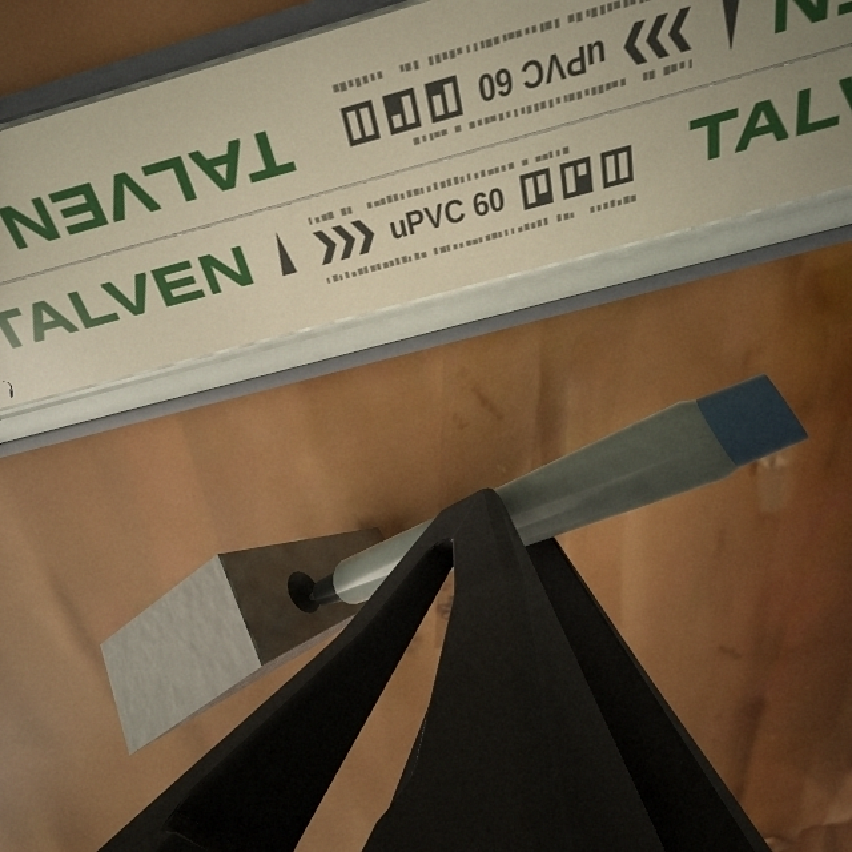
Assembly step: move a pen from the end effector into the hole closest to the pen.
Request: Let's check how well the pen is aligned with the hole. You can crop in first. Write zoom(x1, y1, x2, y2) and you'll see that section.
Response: zoom(250, 520, 410, 680)
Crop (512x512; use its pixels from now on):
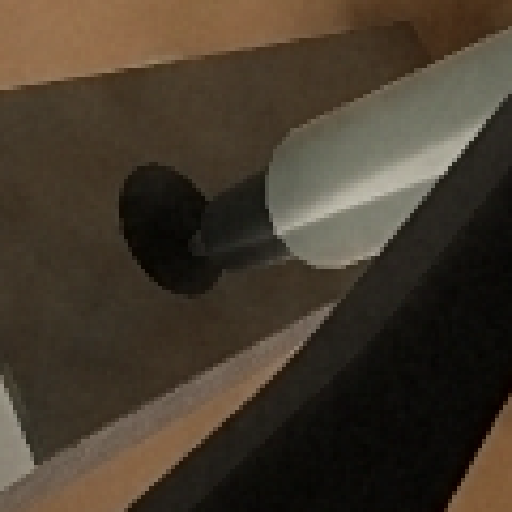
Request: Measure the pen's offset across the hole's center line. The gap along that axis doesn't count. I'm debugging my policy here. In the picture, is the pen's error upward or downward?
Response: Downward
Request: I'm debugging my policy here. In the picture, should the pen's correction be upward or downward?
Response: Upward
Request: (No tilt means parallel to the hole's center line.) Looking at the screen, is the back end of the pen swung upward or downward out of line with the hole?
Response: downward
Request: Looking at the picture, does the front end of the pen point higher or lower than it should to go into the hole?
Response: higher
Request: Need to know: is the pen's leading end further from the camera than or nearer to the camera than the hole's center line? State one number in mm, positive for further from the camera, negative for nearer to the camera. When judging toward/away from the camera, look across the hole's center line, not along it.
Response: -0.4
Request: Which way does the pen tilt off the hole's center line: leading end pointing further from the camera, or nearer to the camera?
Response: Further
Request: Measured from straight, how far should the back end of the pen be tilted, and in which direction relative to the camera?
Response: 24°, away from the camera
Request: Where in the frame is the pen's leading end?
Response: (194, 245)
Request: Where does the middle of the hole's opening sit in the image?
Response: (172, 228)
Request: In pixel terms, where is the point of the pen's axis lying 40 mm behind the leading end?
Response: (432, 149)
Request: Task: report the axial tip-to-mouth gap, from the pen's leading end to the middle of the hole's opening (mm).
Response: 1.5 mm
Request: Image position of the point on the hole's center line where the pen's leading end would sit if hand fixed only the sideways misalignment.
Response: (183, 221)
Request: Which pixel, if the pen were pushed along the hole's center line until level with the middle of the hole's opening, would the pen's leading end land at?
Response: (184, 253)
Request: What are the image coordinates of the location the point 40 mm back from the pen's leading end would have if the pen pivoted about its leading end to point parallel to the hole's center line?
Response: (492, 38)
